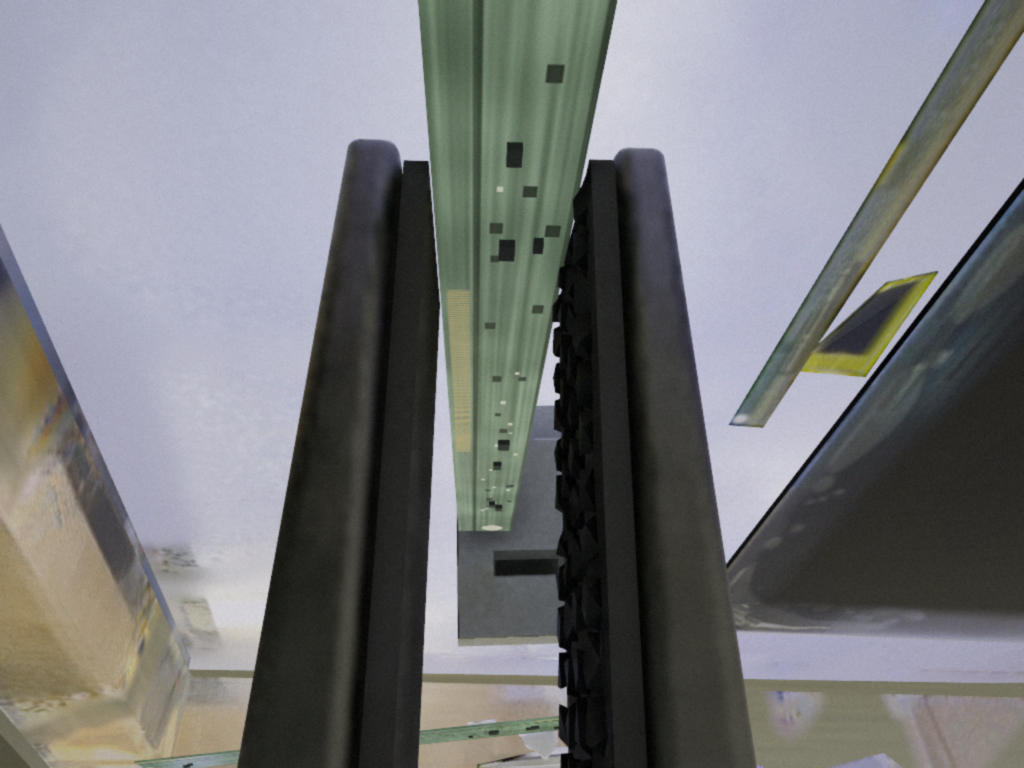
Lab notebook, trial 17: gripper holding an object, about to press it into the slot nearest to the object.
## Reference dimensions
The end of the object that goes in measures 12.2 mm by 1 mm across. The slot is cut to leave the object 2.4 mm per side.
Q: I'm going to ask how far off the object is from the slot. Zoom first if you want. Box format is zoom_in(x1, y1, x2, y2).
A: zoom_in(370, 410, 610, 650)
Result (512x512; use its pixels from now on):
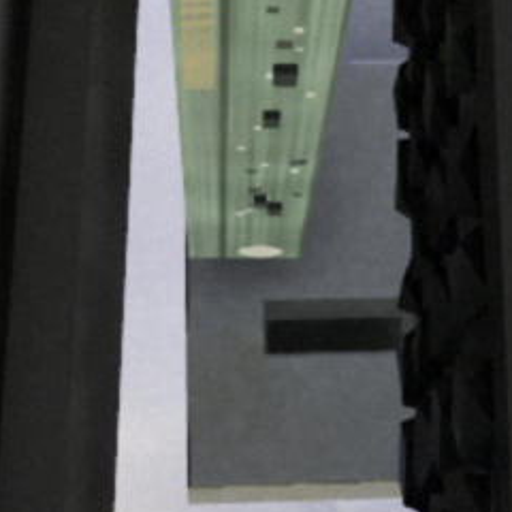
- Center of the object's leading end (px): x=245, y=253
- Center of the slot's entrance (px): x=340, y=325
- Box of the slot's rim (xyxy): [263, 296, 418, 354]
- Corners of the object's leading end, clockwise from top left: x=188, y=248, x=301, y=249, x=301, y=258, x=188, y=257
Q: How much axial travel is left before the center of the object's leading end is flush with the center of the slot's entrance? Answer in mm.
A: Hard to tell from nearly end-on: probably 3 to 23 mm. A side view would settle it.
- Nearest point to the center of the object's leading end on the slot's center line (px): x=346, y=313
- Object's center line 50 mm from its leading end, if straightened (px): x=263, y=125
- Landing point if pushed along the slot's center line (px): x=243, y=267
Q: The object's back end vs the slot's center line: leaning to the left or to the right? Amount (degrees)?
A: Left, 1°
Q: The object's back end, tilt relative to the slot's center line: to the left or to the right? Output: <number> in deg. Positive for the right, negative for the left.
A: -1
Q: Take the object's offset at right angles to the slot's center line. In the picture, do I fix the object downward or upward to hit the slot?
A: Fix it downward in the picture.
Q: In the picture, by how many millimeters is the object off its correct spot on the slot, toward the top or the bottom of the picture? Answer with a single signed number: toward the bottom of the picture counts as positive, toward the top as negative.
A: -6.4 mm
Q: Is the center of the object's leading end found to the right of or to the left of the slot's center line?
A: Left
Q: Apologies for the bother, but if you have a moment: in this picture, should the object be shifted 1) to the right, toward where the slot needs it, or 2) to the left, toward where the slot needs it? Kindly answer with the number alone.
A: 1
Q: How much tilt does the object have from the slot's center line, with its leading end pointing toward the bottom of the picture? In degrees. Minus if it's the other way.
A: 1
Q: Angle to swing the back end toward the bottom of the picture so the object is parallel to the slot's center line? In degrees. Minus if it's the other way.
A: 1
